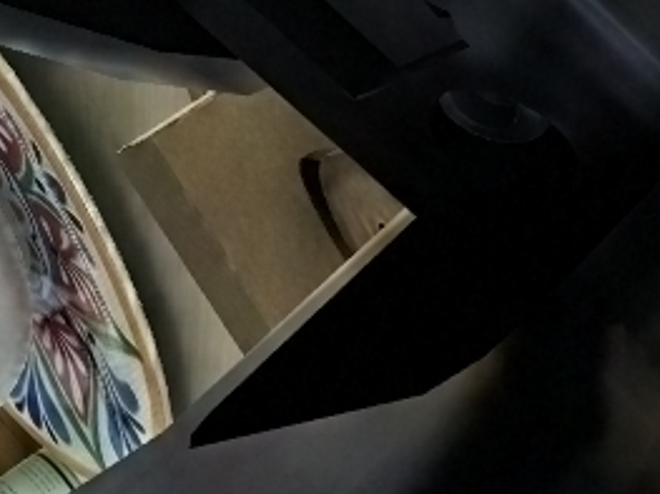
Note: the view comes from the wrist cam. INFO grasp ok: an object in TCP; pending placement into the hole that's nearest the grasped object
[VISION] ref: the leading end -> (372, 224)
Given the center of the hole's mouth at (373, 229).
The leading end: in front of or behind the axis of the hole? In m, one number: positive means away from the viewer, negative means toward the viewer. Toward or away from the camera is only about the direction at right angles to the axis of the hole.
-0.0015

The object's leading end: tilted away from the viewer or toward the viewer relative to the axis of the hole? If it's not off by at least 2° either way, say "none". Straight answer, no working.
away

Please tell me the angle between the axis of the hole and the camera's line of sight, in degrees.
29°

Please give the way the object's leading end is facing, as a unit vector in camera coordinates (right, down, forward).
[-0.31, 0.08, 0.95]

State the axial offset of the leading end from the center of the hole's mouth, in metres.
0.0027 m

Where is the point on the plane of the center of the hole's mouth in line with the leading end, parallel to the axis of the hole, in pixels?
(364, 226)
